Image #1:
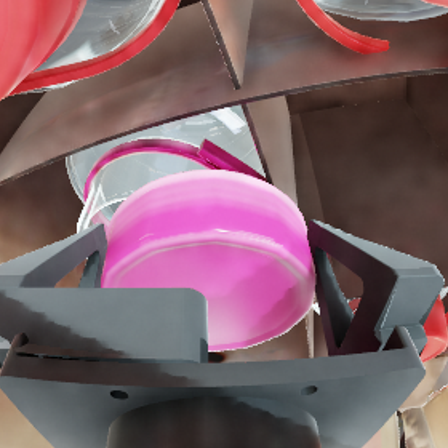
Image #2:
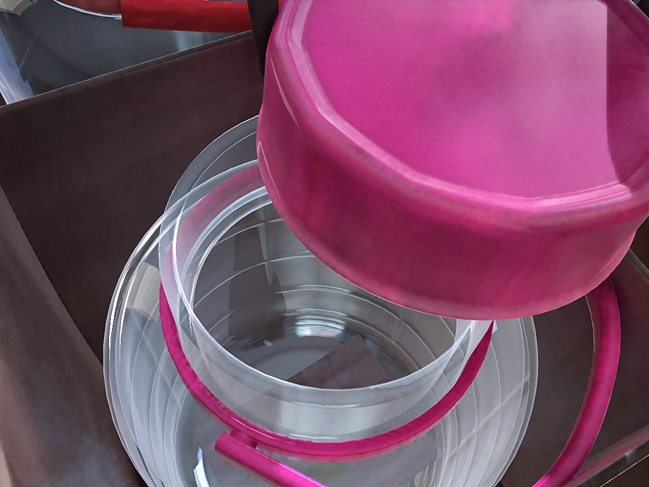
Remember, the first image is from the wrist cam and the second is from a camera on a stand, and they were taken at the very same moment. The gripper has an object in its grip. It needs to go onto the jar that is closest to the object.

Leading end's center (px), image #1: (207, 251)
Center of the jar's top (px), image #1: (153, 251)
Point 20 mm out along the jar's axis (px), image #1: (148, 278)
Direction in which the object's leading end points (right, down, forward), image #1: [-0.01, -0.77, 0.64]
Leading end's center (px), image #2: (448, 151)
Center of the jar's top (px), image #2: (334, 234)
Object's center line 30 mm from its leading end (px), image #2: (480, 70)
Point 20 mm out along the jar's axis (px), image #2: (338, 195)
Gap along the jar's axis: 1.13 cm
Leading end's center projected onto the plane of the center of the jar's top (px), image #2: (440, 174)
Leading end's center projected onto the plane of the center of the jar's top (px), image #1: (208, 235)

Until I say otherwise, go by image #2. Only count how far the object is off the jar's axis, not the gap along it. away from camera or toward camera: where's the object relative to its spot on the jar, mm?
away from camera, 28.9 mm

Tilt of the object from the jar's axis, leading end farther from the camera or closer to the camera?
Closer

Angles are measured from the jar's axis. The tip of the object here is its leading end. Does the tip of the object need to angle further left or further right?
Further right

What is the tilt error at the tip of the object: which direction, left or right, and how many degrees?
Left, 3°
